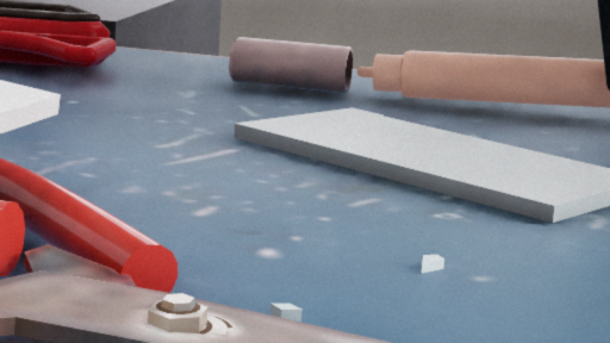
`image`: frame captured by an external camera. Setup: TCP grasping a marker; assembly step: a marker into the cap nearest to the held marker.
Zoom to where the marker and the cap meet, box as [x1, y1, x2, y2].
[330, 0, 500, 170]
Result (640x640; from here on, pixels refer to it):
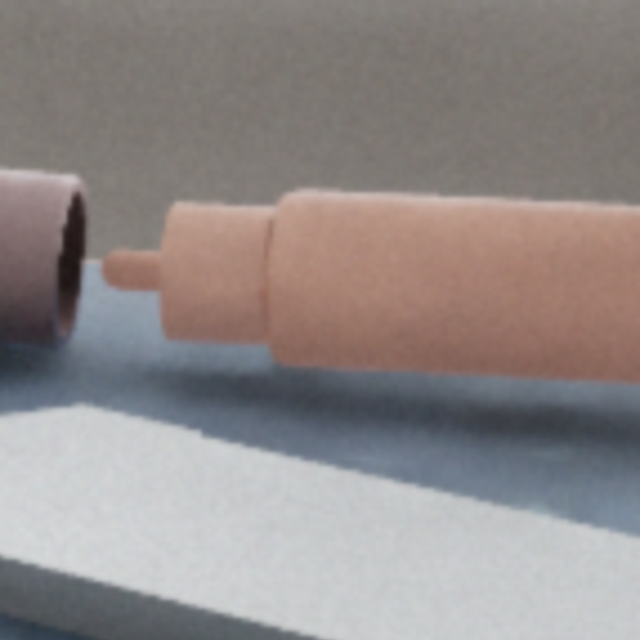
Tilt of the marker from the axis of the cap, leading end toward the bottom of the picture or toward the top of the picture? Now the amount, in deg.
Down, 3°
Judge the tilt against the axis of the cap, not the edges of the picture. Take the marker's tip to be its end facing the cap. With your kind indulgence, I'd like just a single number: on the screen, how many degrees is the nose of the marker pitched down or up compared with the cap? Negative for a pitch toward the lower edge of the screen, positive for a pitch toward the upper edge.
-3°
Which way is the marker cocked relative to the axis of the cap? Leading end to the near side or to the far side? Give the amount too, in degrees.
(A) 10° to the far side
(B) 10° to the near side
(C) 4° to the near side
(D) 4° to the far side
D
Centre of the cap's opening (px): (70, 263)
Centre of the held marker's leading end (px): (100, 268)
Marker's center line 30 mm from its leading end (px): (558, 291)
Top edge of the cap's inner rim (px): (78, 189)
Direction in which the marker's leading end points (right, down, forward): [-0.97, -0.07, 0.25]
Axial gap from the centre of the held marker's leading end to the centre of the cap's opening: 2.0 mm
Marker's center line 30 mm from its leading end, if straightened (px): (559, 313)
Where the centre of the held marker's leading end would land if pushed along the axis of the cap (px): (70, 265)
